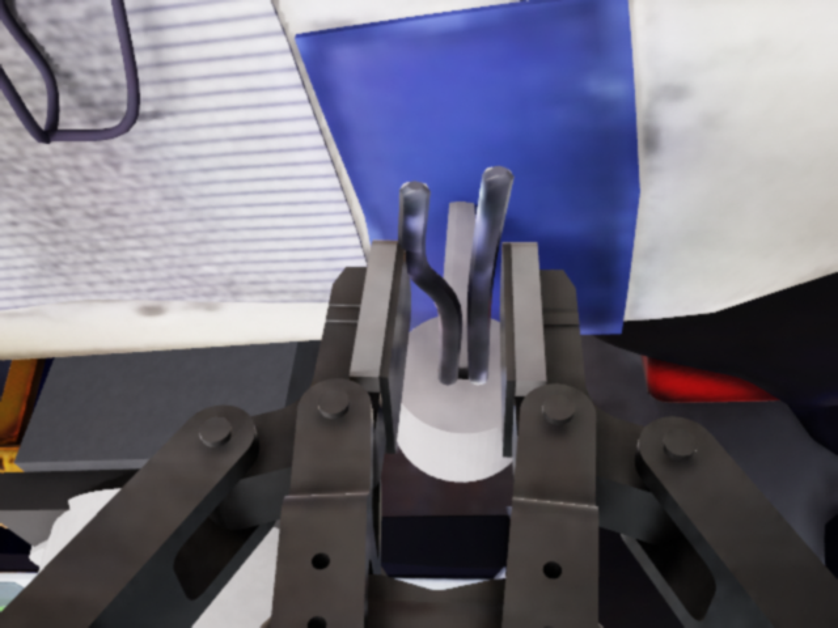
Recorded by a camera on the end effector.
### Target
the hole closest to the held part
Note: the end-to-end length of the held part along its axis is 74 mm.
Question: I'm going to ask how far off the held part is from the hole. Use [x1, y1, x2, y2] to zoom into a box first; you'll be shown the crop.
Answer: [330, 260, 560, 490]
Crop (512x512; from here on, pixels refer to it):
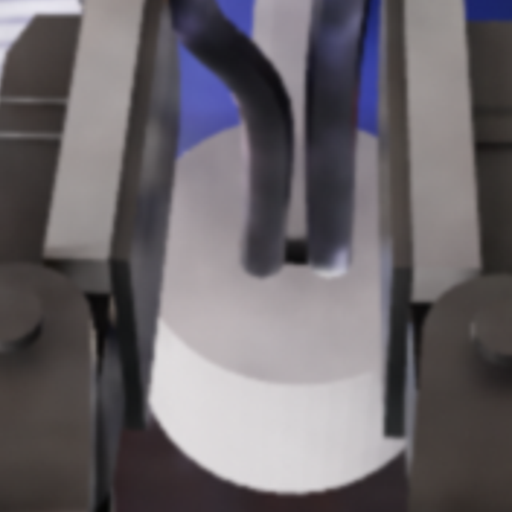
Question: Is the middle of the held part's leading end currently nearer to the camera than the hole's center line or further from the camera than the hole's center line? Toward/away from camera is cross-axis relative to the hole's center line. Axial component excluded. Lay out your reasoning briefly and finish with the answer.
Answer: Leading end at (295, 268), hole at (296, 245)
Gap along the axis ≈ 8.4 mm
Pushed straight in, it lands at (292, 308)
Its miss has a component of 63.3 px nearer to the camera
Scale that way ≈ 7.5 px/mm
Offset = 63.3 / 7.5 = 8.4 mm
Answer: Nearer
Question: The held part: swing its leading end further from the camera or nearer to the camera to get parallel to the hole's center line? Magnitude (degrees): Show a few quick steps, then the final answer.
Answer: Leading end at (295, 268)
30 mm back along its center line: (304, 114)
If it were straight, that would be at (305, 103)
The difference has a component of 10.6 px nearer to the camera
At about 8.3 px/mm, that's 10.6 / 8.3 = 1.3 mm
Its tail end leans asin(1.3 / 30) = 2° that way, so its leading end points further from the camera
Answer: Nearer, 2 deg
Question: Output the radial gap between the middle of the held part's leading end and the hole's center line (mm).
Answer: 8.4 mm
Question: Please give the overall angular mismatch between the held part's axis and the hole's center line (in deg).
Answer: 2 deg
